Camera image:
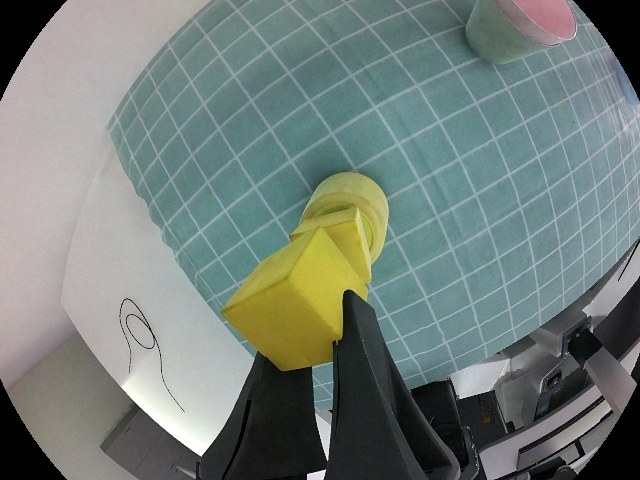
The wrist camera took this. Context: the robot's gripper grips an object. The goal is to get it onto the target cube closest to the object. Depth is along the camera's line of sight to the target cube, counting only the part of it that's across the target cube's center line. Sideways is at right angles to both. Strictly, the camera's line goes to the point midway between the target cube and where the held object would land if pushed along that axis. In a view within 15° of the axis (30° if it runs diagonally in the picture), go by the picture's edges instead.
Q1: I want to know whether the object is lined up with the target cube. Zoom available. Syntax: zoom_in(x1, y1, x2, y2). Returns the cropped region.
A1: zoom_in(230, 170, 410, 350)
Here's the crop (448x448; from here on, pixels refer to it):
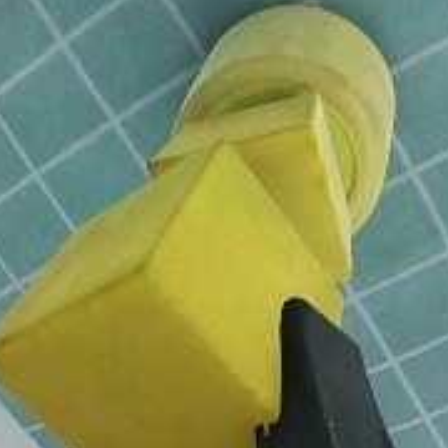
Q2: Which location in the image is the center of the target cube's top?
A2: (249, 224)
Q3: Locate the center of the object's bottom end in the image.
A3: (205, 262)
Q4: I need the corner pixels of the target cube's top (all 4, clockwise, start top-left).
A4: (143, 164), (313, 121), (353, 281), (194, 310)
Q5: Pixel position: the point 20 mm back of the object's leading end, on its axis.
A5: (169, 340)
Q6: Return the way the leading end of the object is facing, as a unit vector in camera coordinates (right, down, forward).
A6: [0.24, -0.44, 0.86]
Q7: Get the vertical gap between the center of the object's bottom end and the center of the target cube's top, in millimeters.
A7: 21
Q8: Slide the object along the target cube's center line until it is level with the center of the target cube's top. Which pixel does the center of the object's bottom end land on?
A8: (227, 217)
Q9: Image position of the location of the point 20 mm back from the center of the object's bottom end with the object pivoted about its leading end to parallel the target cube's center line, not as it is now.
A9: (176, 325)
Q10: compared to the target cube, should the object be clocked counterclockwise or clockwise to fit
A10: clockwise
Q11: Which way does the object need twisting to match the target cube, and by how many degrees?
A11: Clockwise, 18°
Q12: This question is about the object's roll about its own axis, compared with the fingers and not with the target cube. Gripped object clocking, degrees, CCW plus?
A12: +2°
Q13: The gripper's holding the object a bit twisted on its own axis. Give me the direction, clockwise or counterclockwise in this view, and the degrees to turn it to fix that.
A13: Clockwise, 2°
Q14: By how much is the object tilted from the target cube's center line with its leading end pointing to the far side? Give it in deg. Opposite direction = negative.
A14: -9
